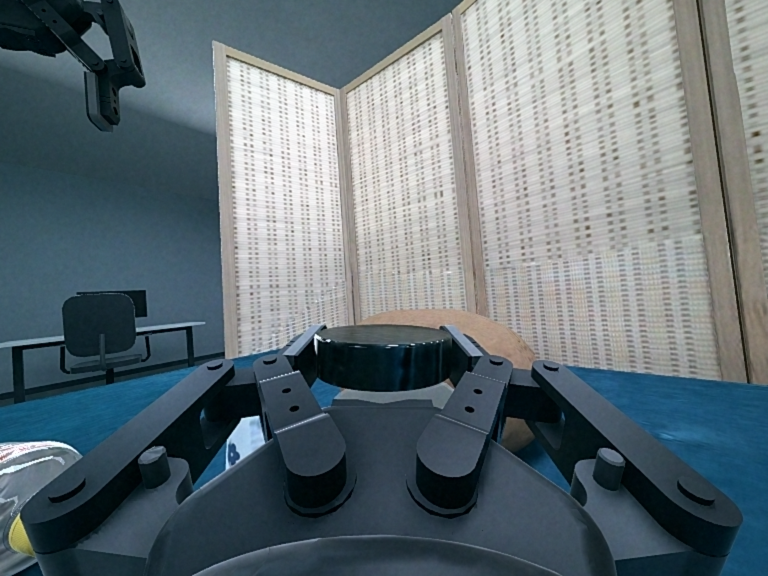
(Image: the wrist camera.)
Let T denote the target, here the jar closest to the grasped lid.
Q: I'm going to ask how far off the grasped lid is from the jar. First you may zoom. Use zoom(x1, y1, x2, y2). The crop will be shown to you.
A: zoom(240, 300, 490, 550)
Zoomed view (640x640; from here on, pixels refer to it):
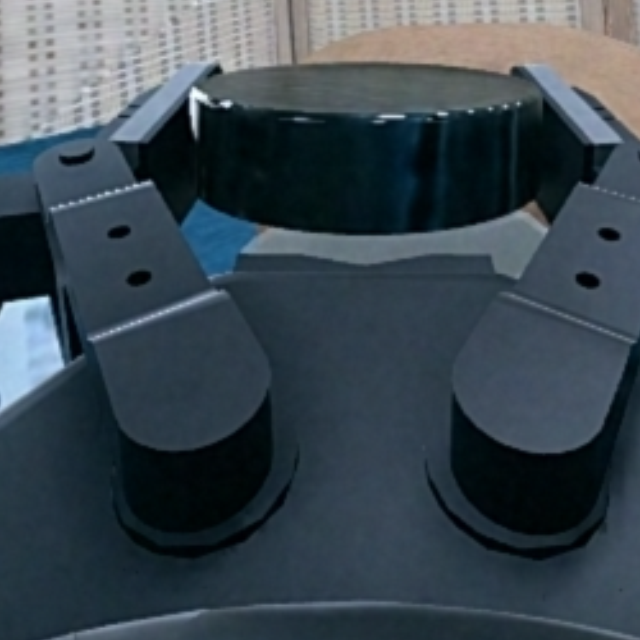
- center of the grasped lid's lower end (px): [366, 173]
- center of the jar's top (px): [392, 240]
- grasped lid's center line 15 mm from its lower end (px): [366, 94]
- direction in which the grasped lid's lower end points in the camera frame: [-0.01, 1.00, -0.01]
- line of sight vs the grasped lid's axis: 74°
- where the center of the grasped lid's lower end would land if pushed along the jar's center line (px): [371, 236]
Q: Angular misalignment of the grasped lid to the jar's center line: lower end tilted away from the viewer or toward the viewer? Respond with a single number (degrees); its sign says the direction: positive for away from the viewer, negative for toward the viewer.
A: 1
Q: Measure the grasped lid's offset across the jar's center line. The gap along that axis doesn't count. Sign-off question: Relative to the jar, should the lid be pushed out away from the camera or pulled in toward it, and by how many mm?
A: In toward the camera, 3.0 mm
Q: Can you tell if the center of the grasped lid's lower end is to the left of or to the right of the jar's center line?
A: left
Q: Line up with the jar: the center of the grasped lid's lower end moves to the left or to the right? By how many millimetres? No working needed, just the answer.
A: right, 3.8 mm
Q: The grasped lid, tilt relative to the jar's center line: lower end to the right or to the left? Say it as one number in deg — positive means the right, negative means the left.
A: -5
